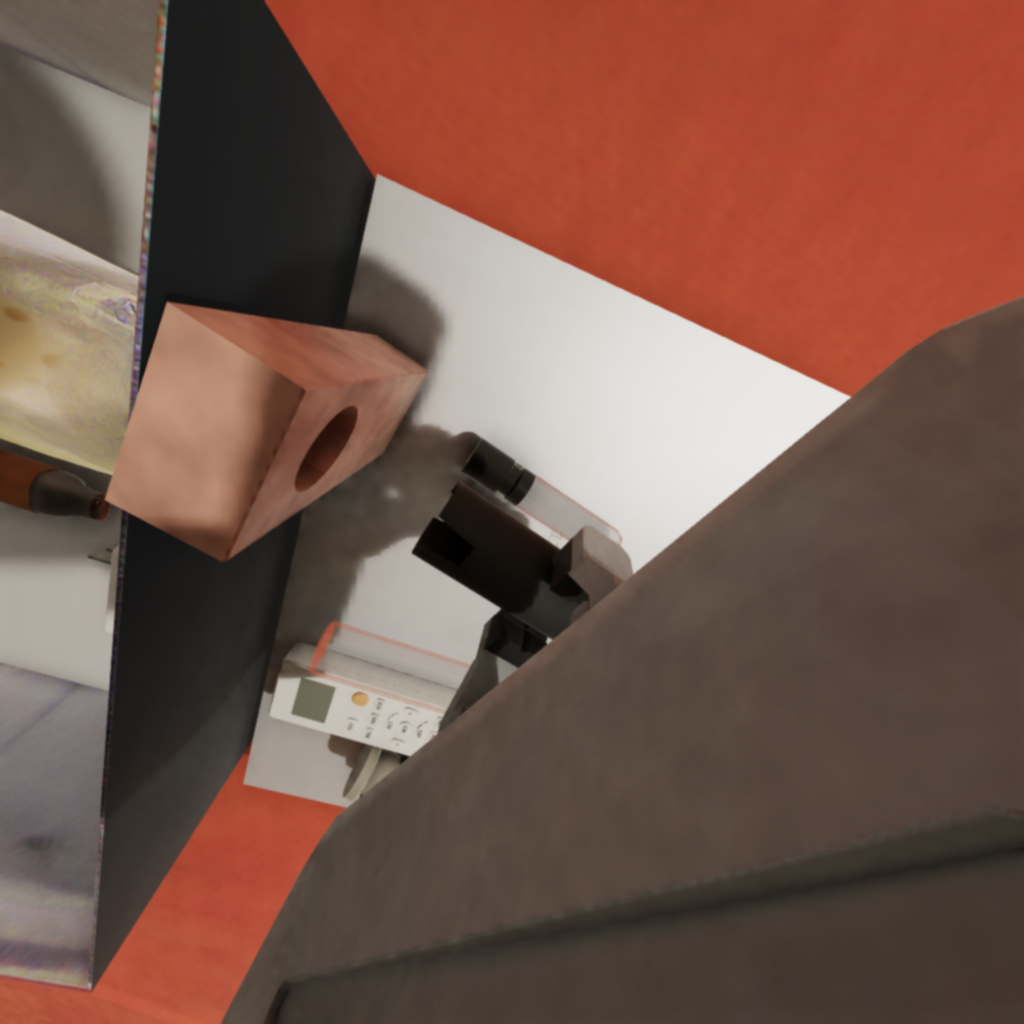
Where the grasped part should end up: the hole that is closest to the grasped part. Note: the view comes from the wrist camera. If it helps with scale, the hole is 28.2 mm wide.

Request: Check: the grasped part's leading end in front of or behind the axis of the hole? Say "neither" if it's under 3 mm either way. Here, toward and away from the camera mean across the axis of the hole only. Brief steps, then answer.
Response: Leading end at (435, 516), hole at (328, 449)
Gap along the axis ≈ 34.9 mm
Pushed straight in, it lands at (330, 452)
Its miss has a component of 4.1 px away from the viewer
Scale that way ≈ 0.97 px/mm
Offset = 4.1 / 0.97 = 4.2 mm
=> behind
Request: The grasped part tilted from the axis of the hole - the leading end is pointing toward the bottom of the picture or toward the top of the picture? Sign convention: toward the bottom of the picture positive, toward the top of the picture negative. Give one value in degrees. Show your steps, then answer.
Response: Leading end at (435, 516)
50 mm back along its center line: (565, 600)
If it were straight, that would be at (567, 597)
The difference has a component of 3.6 px toward the bottom of the picture
At about 3.08 px/mm, that's 3.6 / 3.08 = 1.2 mm
Its rear end leans asin(1.2 / 50) = 1° that way, so its leading end points toward the top of the picture
=> -1
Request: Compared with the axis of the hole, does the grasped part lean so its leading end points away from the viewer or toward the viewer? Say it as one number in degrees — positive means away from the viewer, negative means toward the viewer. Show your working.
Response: If it were straight, the grasped part would be seen about 92° from end-on
It's seen about 93° from end-on
Its rear end leans 93 - 92 = 1° away from the viewer, so its leading end points toward the viewer
=> -1
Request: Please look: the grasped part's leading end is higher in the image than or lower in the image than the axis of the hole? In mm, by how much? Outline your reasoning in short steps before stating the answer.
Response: Leading end at (435, 516), hole at (328, 449)
Gap along the axis ≈ 34.9 mm
Pushed straight in, it lands at (330, 452)
Its miss has a component of 1.6 px toward the bottom of the picture
Scale that way ≈ 3.57 px/mm
Offset = 1.6 / 3.57 = 0.4 mm
=> 0.4 mm lower
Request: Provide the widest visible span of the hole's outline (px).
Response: 103
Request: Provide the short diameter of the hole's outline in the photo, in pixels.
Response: 29
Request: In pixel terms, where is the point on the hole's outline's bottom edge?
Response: (298, 492)
